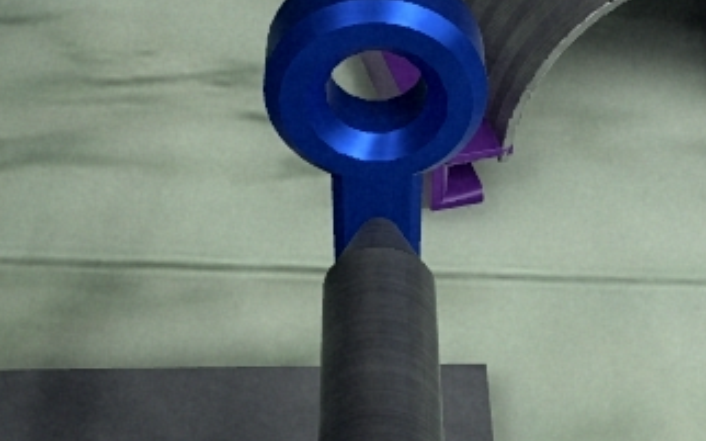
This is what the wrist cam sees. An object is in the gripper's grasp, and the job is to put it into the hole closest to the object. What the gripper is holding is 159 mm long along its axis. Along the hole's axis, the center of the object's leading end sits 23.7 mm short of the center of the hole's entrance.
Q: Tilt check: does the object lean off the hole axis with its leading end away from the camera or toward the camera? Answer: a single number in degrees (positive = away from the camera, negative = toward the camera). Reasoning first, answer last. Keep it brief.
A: If it were straight, the object would be seen about 42° from end-on
It's seen about 42° from end-on
Its tail end leans 42 - 42 = 0°
Answer: 0
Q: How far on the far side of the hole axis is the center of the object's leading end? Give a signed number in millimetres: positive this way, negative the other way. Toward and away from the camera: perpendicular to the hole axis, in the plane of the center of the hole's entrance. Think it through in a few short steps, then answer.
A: Leading end at (378, 230), hole at (376, 105)
Gap along the axis ≈ 23.7 mm
Pushed straight in, it lands at (376, 100)
Its miss has a component of 4.6 px toward the camera
Scale that way ≈ 6.57 px/mm
Offset = 4.6 / 6.57 = 0.7 mm
Answer: -0.7
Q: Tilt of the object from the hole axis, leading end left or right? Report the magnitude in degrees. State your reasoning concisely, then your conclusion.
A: Leading end at (378, 230)
20 mm back along its center line: (380, 363)
If it were straight, that would be at (381, 363)
The difference has a component of 1.4 px left
At about 9.92 px/mm, that's 1.4 / 9.92 = 0.1 mm
Its tail end leans asin(0.1 / 20) = 0° that way
Answer: 0 degrees
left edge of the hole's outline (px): (309, 105)
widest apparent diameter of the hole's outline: 133 px
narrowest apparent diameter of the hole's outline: 106 px
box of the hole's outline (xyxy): [310, 50, 442, 156]
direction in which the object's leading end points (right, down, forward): [-0.07, -0.73, 0.68]
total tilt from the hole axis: 1 degree
